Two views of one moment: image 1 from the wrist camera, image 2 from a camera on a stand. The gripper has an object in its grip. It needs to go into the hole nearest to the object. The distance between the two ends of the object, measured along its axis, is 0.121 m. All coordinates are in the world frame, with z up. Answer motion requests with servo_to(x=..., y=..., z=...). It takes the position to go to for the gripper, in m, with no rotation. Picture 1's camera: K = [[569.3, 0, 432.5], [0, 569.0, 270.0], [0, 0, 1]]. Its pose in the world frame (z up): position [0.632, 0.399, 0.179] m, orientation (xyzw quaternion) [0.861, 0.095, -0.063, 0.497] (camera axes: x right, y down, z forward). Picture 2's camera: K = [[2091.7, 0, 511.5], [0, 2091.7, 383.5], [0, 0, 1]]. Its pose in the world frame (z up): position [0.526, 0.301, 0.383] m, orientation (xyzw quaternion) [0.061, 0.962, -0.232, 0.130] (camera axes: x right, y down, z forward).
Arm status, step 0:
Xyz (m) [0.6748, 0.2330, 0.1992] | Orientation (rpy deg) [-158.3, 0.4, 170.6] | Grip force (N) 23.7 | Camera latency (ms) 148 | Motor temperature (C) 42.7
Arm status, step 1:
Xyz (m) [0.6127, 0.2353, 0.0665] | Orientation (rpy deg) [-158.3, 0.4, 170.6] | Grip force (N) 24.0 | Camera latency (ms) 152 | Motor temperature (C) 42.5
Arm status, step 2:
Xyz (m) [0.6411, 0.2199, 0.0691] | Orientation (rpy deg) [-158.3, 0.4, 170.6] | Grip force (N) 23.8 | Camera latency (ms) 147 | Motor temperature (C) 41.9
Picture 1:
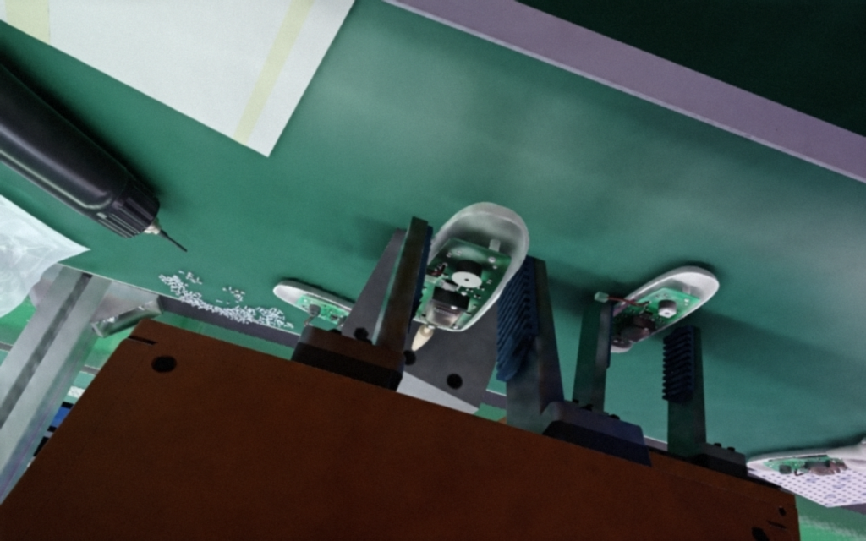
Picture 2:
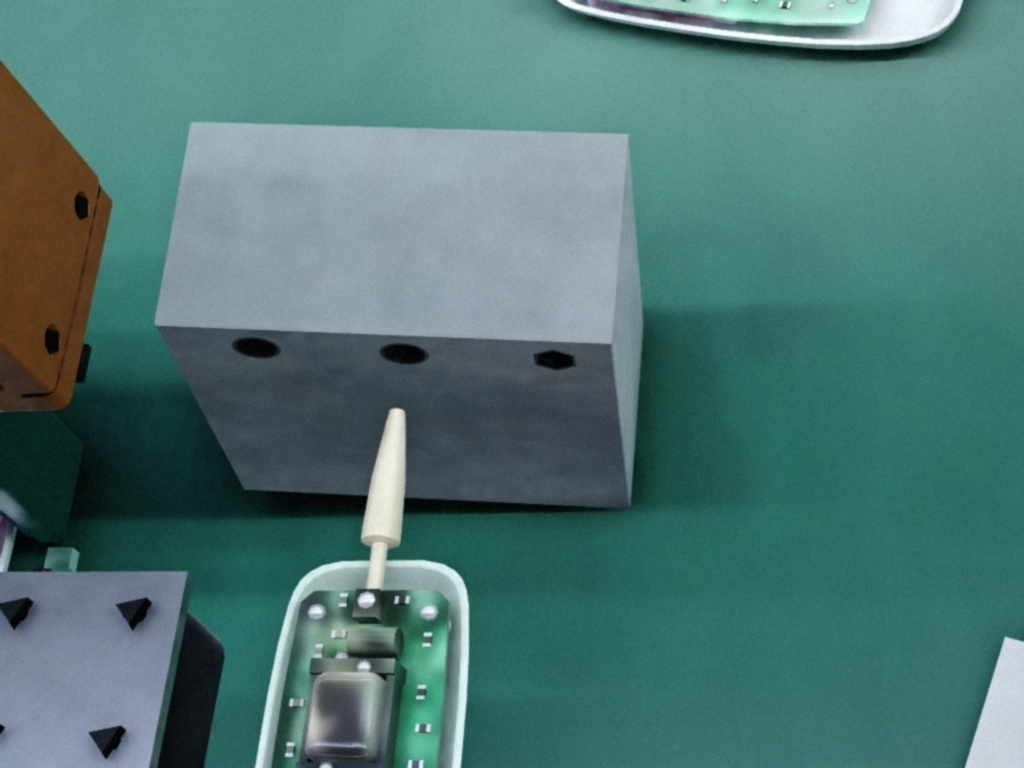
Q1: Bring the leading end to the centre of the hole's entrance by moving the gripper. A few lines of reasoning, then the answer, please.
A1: Now at [0.6411, 0.2199, 0.0691]
Move by [-0.0022, -0.0101, 0.0018]
x: 0.6411 - 0.0022 = 0.6389
y: 0.2199 - 0.0101 = 0.2098
z: 0.0691 + 0.0018 = 0.0709
=> servo_to(x=0.6389, y=0.2098, z=0.0709)

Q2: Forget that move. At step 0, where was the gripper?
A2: [0.6748, 0.2330, 0.1992]
